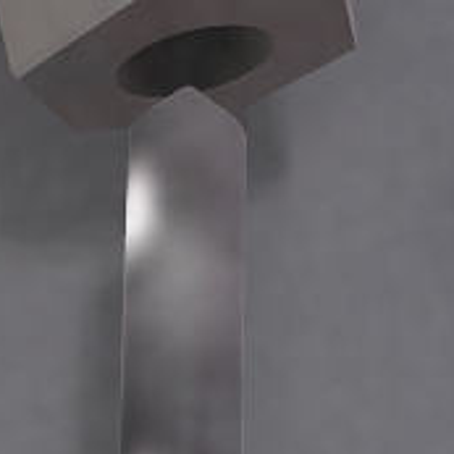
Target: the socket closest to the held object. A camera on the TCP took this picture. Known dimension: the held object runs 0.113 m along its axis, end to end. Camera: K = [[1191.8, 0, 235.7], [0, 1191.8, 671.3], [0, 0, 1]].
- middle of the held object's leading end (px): (188, 90)
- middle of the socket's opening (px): (194, 62)
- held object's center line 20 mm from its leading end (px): (182, 371)
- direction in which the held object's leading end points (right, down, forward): [0.02, -0.99, 0.11]
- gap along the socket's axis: 3 mm
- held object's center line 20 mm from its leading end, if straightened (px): (251, 381)
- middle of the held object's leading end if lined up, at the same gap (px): (202, 102)
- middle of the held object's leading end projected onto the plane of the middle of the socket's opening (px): (179, 48)
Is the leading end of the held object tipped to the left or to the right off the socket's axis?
right
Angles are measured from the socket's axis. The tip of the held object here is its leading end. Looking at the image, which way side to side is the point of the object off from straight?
Right
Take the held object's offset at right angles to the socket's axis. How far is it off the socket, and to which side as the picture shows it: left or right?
1 mm to the left
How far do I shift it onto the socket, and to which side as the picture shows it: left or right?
1 mm to the right
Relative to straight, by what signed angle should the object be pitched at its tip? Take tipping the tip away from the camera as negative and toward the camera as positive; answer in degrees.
+14°
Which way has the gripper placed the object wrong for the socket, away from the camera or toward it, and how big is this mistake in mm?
Toward the camera, 3 mm.
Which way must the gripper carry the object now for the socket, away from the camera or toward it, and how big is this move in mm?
Away from the camera, 3 mm.
